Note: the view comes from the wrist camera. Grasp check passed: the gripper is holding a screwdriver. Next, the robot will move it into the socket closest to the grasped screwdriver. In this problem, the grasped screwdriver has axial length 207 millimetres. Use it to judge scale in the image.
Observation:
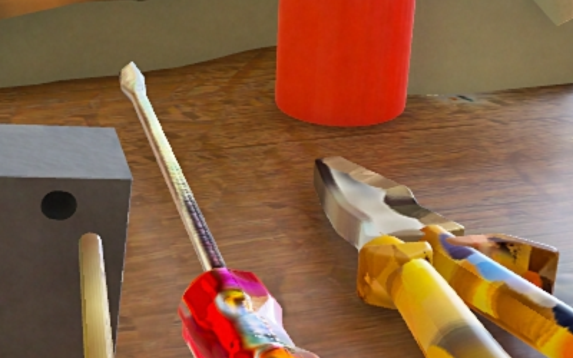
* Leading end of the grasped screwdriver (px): (90, 242)
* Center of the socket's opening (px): (58, 205)
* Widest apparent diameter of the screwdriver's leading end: 23 px
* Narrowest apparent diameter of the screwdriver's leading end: 21 px
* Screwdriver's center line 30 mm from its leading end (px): (86, 317)
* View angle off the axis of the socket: 26°
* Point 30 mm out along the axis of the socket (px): (71, 274)
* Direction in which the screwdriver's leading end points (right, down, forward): [-0.07, -0.33, 0.94]
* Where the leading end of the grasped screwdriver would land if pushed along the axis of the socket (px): (79, 193)
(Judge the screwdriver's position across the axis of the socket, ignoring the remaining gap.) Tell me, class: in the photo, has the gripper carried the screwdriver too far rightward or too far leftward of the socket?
It has carried it too far rightward.
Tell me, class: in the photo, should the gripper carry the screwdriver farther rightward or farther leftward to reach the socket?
It should carry it farther leftward.
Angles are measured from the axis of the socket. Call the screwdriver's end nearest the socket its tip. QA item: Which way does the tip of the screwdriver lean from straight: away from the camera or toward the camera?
The tip leans 5° away from the camera.
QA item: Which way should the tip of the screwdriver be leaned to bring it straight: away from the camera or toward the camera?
The tip should be leaned 5° toward the camera.
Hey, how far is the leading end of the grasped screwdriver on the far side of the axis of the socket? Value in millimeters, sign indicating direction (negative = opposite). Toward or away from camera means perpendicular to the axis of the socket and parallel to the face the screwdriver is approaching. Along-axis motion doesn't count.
-1.9
